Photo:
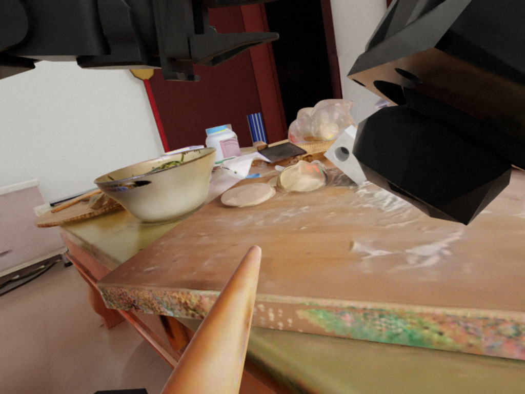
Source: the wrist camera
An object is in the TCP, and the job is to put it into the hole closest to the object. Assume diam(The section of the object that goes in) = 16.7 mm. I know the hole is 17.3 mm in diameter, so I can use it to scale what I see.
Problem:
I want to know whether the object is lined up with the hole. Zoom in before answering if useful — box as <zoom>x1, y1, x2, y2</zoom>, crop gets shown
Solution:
<zoom>110, 110, 370, 370</zoom>
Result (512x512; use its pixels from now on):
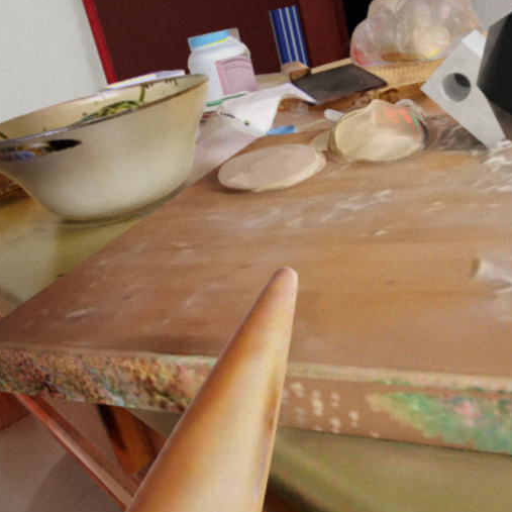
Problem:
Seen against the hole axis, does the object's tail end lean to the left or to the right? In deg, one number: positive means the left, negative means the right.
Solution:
-12
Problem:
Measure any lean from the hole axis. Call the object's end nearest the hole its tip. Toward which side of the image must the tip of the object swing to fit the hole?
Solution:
Right
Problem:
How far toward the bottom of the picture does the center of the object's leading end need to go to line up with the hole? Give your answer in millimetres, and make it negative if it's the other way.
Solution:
-0.3
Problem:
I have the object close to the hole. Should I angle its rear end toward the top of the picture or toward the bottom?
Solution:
Top
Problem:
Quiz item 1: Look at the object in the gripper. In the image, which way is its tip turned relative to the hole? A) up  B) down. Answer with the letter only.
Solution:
A
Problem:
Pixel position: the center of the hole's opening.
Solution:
(455, 87)
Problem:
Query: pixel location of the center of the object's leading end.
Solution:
(288, 271)
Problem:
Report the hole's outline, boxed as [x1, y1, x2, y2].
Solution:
[440, 72, 470, 102]
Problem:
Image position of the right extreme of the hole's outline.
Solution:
(470, 89)
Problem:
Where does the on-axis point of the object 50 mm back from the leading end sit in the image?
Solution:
(217, 458)
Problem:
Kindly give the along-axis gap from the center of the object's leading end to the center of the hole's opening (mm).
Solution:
213.3 mm
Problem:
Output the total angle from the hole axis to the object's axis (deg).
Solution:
15°
